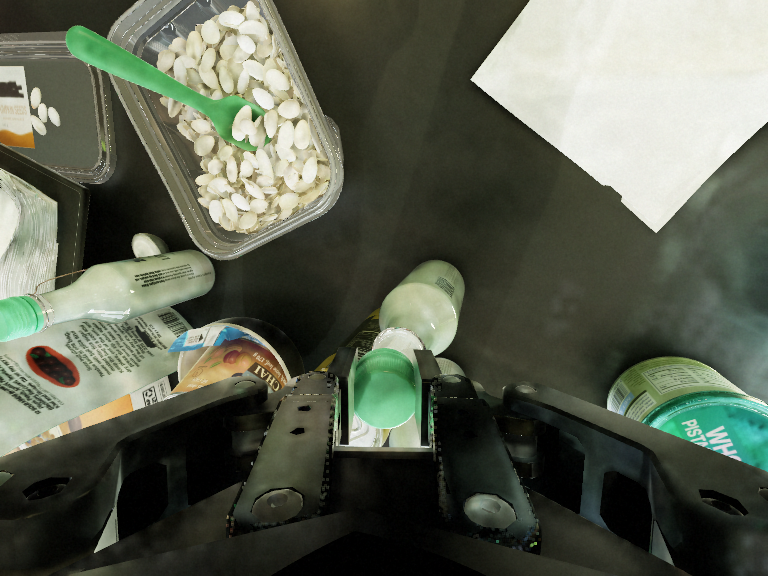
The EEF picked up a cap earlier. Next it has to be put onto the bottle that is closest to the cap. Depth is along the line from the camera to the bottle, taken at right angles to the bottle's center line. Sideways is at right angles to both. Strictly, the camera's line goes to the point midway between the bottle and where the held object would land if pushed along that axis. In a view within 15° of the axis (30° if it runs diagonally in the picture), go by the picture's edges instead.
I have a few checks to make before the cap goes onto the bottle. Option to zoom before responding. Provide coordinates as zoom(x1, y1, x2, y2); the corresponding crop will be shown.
zoom(310, 310, 440, 440)
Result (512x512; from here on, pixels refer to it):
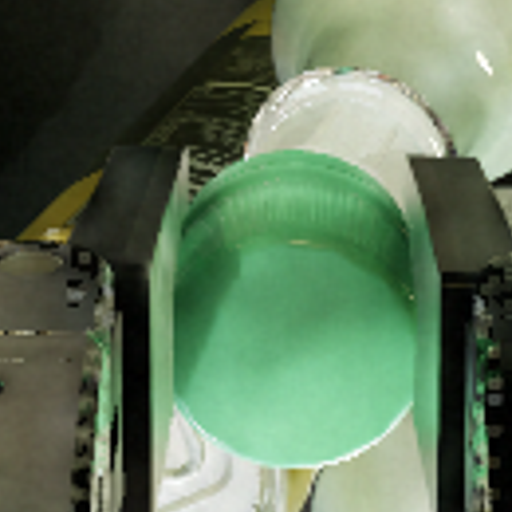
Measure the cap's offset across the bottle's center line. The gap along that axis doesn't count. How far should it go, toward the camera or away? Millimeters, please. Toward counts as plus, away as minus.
-1.5 mm
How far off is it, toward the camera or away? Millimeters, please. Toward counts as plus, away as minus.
+1.5 mm
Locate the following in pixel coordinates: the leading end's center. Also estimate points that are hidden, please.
(294, 259)
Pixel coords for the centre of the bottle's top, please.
(316, 233)
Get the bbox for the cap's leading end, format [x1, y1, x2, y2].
[174, 148, 415, 365]
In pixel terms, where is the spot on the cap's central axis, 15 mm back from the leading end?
(292, 338)
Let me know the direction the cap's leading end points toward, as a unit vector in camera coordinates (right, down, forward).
[0.01, -0.26, 0.97]
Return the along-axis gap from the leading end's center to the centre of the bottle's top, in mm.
9.7 mm
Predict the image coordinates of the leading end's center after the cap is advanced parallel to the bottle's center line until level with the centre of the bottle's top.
(317, 219)
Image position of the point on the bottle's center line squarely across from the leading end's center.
(294, 273)
